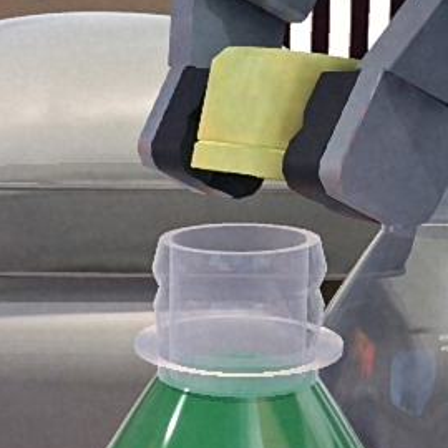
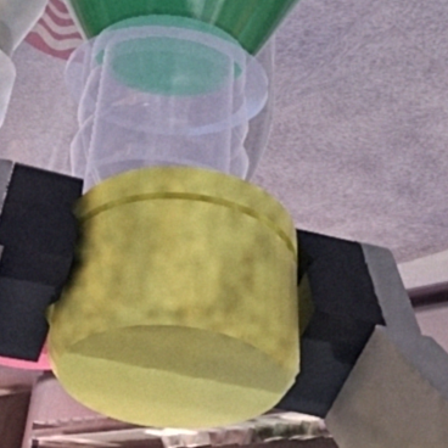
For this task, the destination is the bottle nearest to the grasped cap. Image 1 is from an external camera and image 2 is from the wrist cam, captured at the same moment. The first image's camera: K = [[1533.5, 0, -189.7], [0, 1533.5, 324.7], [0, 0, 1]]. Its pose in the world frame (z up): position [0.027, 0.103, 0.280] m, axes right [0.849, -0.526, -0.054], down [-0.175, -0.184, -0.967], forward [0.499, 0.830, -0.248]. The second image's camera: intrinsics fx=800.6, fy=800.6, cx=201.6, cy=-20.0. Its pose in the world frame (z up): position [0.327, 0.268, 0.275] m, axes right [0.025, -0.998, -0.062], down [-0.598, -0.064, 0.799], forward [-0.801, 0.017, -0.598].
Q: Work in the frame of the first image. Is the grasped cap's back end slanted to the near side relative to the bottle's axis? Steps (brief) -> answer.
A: If it were straight, the grasped cap would be seen about 80° from end-on
It's seen about 90° from end-on
Its back end leans 90 - 80 = 10° to the far side, so its leading end points to the near side
Answer: no
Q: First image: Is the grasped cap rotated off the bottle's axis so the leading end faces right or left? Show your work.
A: Leading end at [289, 181]
10 mm back along its center line: [301, 118]
If it were straight, that would be at [290, 118]
The difference has a component of 10.7 px right
At about 6.61 px/mm, that's 10.7 / 6.61 = 1.6 mm
Its back end leans asin(1.6 / 10) = 9° that way, so its leading end points left
Answer: left
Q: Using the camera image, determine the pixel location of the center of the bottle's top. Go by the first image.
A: [238, 238]
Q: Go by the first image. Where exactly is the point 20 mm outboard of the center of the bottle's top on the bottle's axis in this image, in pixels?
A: [240, 114]
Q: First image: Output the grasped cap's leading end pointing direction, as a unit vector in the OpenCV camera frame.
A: [-0.15, 0.98, 0.13]
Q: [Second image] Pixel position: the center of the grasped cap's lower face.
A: [182, 236]
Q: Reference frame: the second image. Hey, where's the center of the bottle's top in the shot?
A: [156, 189]
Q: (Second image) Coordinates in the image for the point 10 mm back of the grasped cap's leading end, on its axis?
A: [176, 306]
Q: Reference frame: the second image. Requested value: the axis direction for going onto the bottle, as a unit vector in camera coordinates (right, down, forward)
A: [0.06, -0.80, 0.60]
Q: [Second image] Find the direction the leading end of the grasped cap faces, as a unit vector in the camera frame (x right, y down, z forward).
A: [0.05, -0.64, 0.77]
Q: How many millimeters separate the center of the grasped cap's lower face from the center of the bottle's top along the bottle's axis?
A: 9.0 mm
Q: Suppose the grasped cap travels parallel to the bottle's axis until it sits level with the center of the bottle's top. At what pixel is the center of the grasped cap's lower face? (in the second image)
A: [186, 175]
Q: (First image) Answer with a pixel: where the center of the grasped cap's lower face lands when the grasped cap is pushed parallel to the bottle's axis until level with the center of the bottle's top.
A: [287, 236]
